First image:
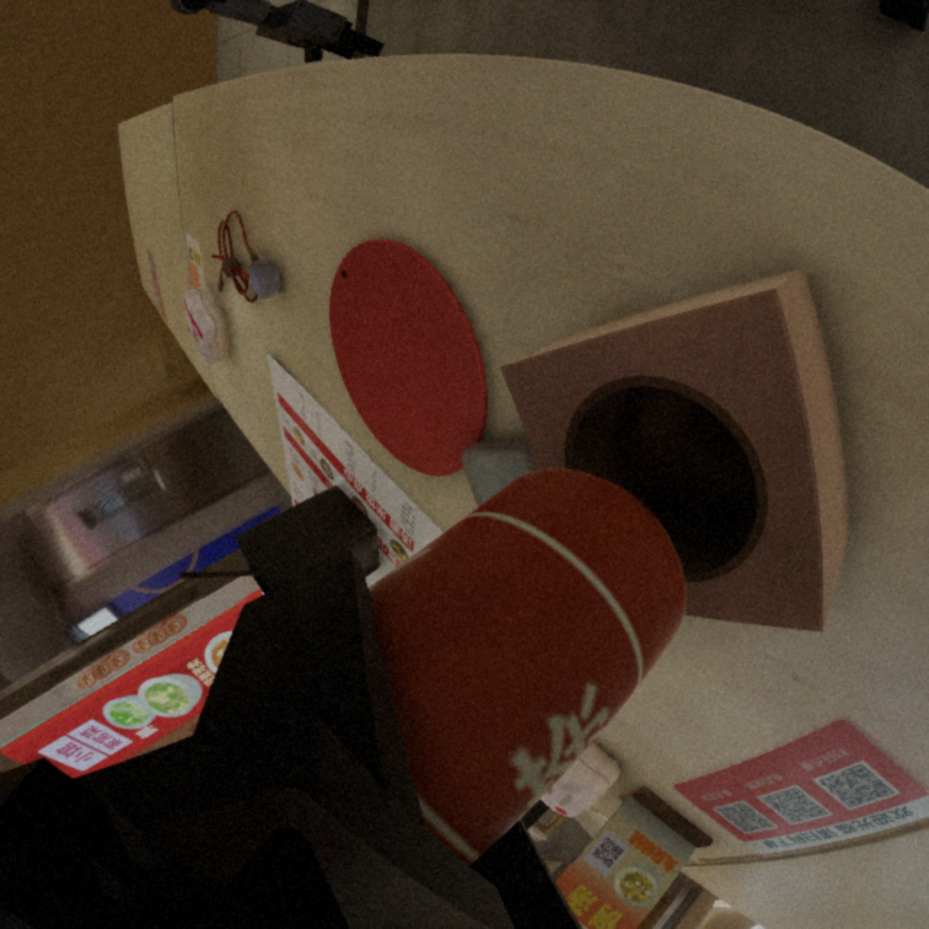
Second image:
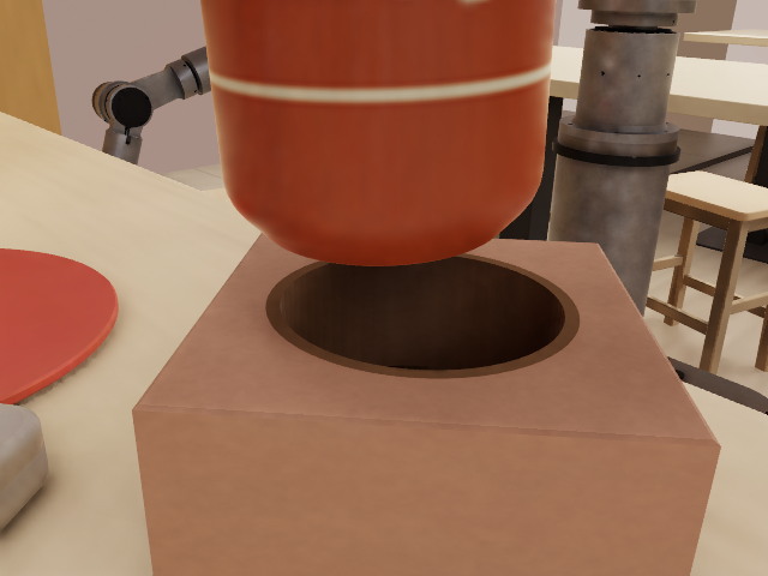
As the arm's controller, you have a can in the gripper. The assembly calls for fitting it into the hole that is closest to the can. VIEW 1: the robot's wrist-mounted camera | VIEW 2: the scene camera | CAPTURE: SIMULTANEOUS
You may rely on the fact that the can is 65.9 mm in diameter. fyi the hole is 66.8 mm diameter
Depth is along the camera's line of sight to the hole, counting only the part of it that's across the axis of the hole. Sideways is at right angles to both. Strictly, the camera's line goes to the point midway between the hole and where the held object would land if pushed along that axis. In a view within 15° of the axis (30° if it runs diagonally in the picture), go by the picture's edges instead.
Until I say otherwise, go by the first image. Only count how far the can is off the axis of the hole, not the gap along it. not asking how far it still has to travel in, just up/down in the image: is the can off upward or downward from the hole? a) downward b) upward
a

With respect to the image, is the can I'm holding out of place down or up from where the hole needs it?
down

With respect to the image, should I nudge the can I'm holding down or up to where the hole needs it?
up

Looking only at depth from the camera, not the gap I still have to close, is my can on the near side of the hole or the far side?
It's on the far side.

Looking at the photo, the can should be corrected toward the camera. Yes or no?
Yes

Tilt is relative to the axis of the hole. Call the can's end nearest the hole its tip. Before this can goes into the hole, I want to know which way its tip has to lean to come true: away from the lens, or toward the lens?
Away from the lens
